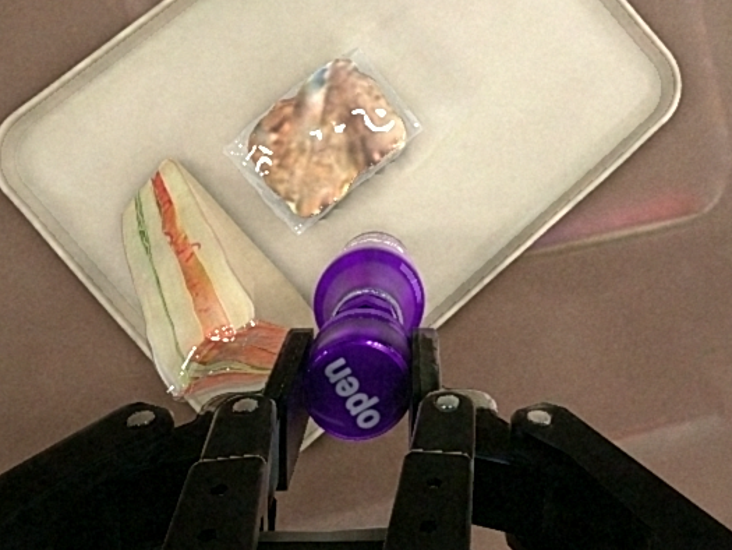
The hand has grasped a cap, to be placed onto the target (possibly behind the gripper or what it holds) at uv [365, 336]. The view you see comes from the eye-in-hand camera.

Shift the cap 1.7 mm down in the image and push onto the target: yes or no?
No. Swing the cap's back end 2.7° right and 11.4° up in the image, pivoting on its leading end. Then make that move, and slide it straight on.
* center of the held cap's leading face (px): [363, 358]
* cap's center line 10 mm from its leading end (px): [360, 376]
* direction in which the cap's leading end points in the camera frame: [-0.07, -0.13, 0.99]
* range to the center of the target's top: 20.3 cm
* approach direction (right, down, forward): [-0.12, 0.07, 0.99]
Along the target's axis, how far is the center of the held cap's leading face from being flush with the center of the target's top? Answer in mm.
Hard to tell from nearly end-on: roughly 27 to 48 mm. A look from the side would settle it.
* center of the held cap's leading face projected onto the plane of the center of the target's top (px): [366, 331]
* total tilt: 11.7°
